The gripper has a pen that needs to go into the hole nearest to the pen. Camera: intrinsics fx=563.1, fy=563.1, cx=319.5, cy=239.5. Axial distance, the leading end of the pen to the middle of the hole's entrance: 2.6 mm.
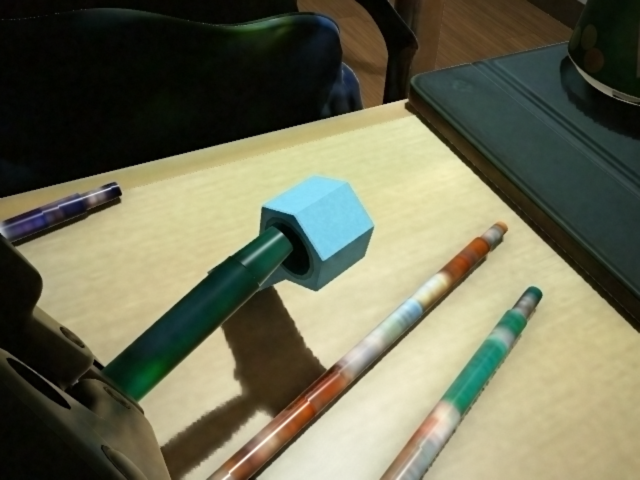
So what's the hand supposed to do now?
Tilt the pen's tail end 9.5° up in the image and 14.4° closer to the camera, pivoting on its leading end. Shift the pen 3.5 mm down in the image and 5.0 mm farther from the camera. Then push it straight in.
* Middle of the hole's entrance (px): (288, 249)
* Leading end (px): (282, 238)
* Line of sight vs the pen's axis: 75.7°
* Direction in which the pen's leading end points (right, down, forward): [0.70, -0.65, 0.29]
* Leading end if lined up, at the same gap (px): (281, 253)
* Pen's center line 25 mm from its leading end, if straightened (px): (207, 285)
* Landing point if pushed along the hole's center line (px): (289, 233)
